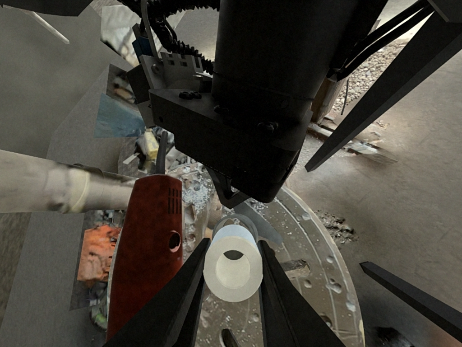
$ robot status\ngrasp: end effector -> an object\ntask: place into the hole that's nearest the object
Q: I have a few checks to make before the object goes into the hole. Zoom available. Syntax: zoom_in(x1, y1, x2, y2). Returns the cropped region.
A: zoom_in(180, 190, 290, 300)
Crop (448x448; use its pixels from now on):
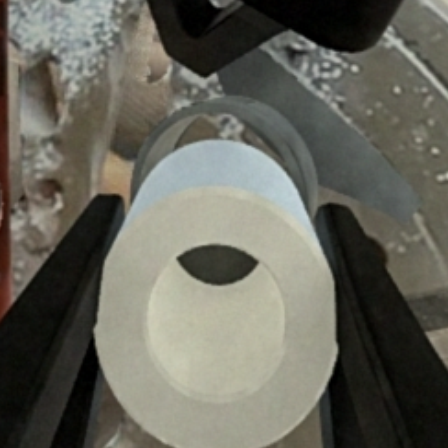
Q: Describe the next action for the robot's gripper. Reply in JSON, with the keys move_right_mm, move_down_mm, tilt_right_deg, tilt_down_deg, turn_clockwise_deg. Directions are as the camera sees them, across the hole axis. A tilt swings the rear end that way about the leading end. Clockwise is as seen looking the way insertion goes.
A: {"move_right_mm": -3.1, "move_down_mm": -3.6, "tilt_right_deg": -14, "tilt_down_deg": -5, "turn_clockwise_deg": 0}
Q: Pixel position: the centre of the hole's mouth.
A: (214, 198)
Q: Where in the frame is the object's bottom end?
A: (218, 229)
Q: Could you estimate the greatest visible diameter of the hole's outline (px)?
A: 181 px
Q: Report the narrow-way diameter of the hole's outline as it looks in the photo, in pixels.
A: 156 px
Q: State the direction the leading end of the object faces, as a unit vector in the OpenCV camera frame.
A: [0.03, 0.15, 0.99]
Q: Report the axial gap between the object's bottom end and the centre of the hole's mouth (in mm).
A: 8.1 mm
